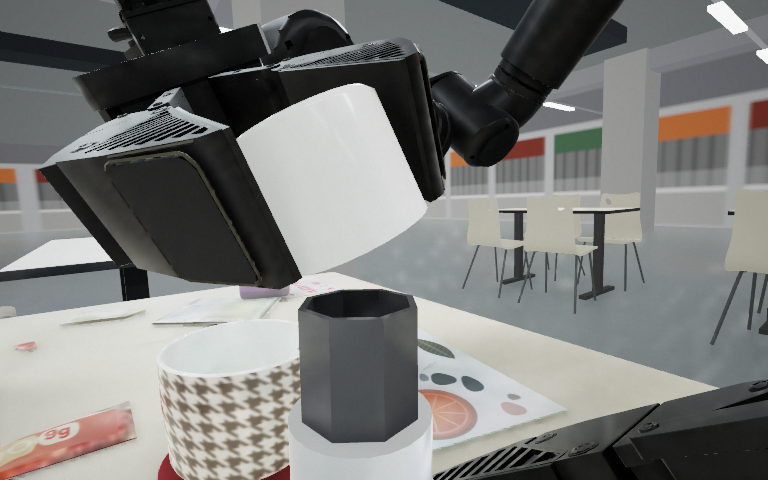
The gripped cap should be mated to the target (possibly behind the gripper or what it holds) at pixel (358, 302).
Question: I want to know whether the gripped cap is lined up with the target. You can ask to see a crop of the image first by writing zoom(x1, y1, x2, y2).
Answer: zoom(200, 70, 550, 420)
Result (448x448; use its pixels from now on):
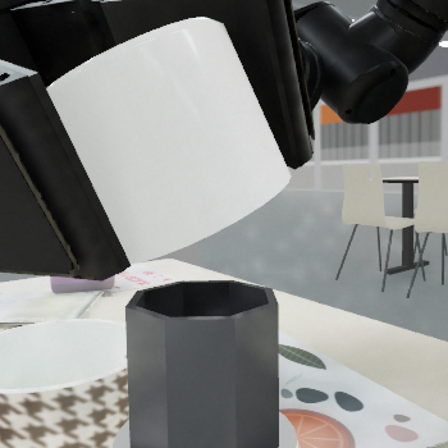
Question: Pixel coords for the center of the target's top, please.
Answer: [203, 297]
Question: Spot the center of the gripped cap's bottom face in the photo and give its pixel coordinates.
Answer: [203, 214]
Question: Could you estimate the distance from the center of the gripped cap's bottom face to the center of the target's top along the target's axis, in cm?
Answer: 1.34
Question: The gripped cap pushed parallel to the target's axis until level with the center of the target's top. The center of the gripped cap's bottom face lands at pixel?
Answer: [204, 296]
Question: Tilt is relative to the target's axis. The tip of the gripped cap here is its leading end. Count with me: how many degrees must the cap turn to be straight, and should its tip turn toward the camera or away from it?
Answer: 6 degrees, toward the camera.
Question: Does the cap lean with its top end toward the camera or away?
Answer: toward
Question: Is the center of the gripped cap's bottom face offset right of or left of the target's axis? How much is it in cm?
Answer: 0.03 cm right
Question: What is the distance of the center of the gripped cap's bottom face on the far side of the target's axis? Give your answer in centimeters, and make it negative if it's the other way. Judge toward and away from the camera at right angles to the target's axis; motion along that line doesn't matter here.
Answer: 0.01
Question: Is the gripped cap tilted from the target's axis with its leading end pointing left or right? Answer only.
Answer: Right
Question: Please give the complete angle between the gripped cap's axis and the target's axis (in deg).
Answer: 26
